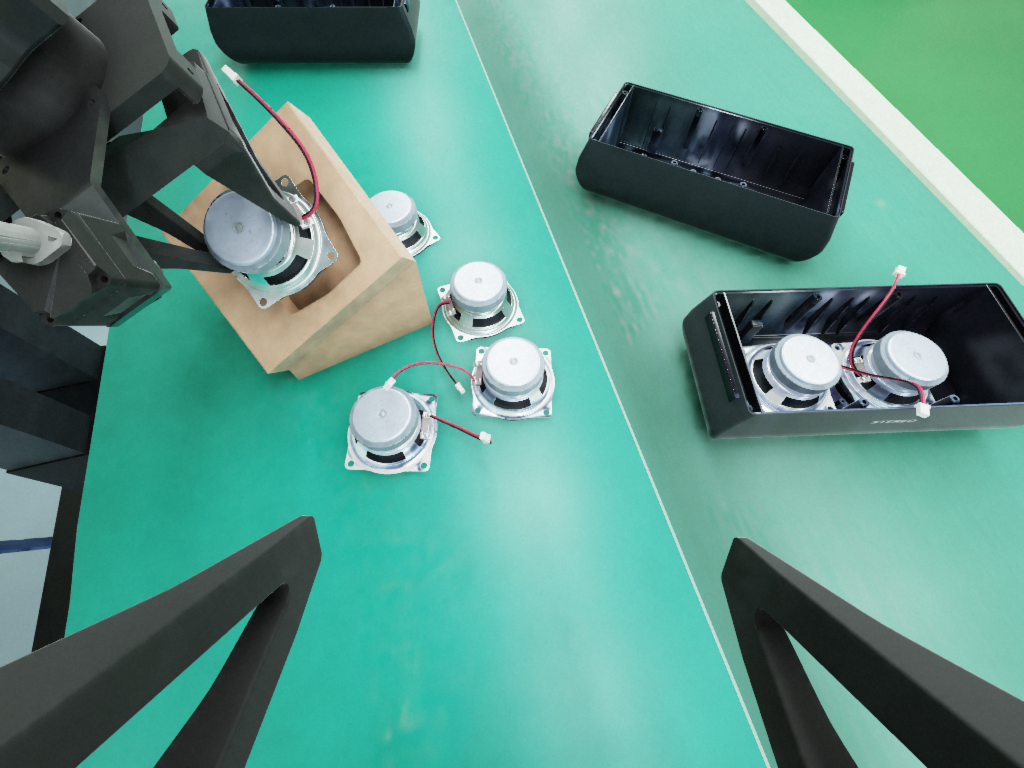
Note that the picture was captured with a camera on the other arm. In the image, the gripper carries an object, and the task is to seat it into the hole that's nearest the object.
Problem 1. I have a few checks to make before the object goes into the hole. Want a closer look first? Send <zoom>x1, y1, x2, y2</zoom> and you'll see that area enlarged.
<zoom>140, 100, 390, 350</zoom>
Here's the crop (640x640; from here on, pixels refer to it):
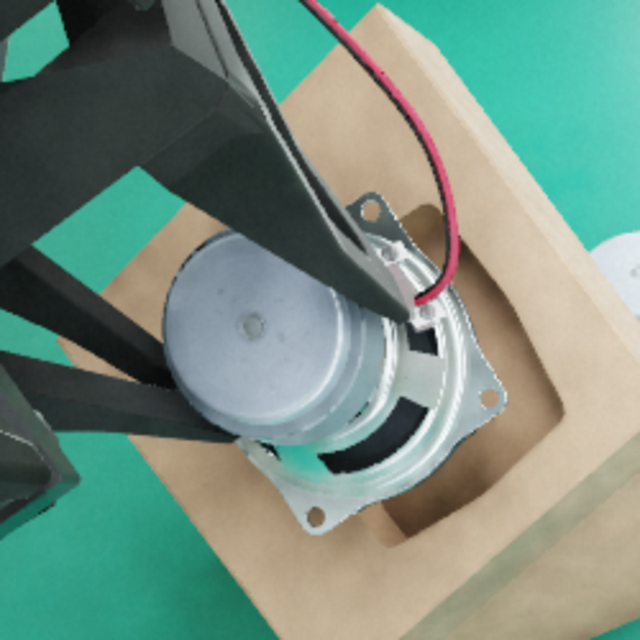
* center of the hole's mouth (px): [408, 380]
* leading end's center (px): [351, 369]
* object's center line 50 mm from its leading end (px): [202, 305]
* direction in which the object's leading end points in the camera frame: [0.07, -0.06, 1.00]
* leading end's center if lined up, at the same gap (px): [364, 368]
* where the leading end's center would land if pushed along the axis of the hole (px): [396, 380]
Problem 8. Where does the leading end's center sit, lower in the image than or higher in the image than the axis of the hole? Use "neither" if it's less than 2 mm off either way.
neither
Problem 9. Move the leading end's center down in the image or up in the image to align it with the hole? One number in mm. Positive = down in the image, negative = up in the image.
-0.8
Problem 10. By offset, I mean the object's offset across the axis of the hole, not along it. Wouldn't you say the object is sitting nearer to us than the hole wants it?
No
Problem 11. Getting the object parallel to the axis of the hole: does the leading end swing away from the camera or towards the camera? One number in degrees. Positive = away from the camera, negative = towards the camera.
-4
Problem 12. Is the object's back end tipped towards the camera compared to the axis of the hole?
yes
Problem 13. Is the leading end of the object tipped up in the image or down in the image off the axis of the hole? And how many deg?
down, 6°
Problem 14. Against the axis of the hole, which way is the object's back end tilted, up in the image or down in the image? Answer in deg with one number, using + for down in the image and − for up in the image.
-6
